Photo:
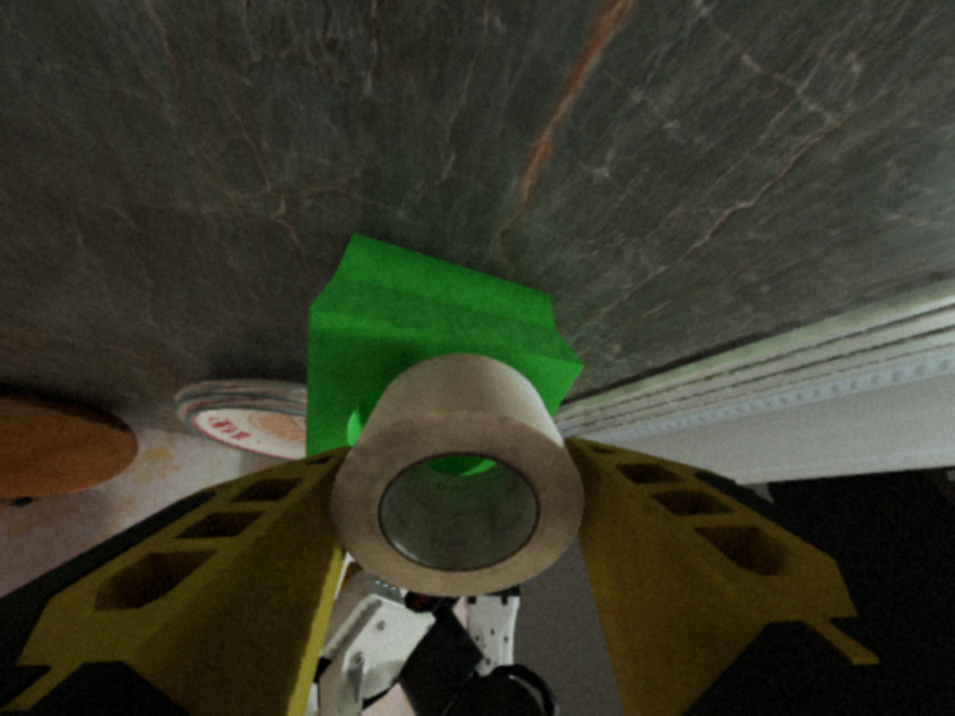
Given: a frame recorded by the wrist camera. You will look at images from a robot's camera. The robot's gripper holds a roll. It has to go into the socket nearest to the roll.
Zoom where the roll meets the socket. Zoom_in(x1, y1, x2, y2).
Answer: zoom_in(290, 200, 650, 560)
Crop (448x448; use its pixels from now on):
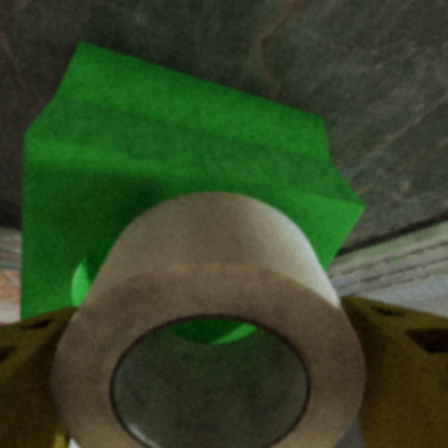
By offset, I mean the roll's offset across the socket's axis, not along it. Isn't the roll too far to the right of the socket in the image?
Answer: Yes
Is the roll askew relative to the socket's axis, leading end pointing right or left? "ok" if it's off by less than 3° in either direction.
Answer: Right
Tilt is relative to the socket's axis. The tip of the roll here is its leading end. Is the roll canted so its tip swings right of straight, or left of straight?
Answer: Right
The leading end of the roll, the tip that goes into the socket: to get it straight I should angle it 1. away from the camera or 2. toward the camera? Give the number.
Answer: 2
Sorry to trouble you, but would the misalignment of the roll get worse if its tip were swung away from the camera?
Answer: Yes
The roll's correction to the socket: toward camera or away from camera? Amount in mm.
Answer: Away from camera, 13.4 mm.
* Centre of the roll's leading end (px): [213, 291]
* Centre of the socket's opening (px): [173, 295]
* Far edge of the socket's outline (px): [180, 350]
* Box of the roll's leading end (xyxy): [105, 190, 318, 372]
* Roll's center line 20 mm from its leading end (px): [212, 339]
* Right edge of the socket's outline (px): [266, 284]
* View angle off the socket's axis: 49.3°
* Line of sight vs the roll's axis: 36.1°
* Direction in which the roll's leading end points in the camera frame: [-0.04, -0.36, 0.93]
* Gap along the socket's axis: 1.19 cm
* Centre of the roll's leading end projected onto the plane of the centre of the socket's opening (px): [209, 264]
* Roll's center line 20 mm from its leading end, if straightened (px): [221, 350]
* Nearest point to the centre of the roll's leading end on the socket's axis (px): [174, 323]
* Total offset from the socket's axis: 1.86 cm
